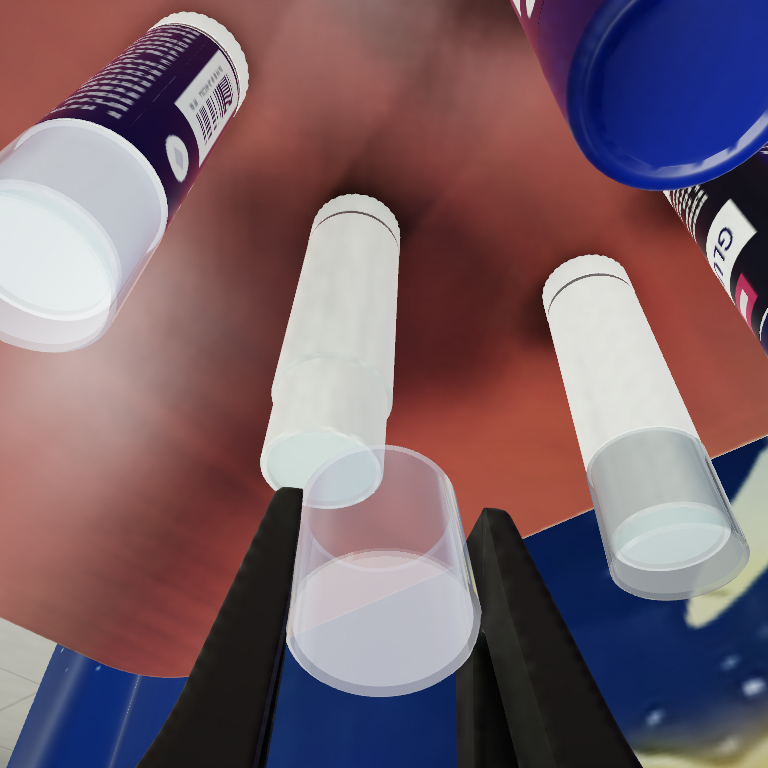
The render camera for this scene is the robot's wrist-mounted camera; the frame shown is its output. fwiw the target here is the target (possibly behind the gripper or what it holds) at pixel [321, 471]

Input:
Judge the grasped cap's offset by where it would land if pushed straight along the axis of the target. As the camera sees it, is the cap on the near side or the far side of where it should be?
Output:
the near side
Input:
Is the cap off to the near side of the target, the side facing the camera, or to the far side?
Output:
near
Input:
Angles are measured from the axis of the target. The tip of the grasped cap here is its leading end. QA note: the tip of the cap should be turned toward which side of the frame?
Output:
Right
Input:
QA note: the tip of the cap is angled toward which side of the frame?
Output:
Left
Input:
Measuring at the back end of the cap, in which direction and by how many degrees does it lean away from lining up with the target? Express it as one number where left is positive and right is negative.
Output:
-2°
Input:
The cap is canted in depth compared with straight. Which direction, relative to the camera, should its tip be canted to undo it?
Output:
Toward the camera
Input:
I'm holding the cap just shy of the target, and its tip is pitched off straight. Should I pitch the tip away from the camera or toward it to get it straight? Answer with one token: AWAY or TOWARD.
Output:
TOWARD
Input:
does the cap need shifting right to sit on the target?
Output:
no
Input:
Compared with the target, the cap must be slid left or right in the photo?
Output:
Left
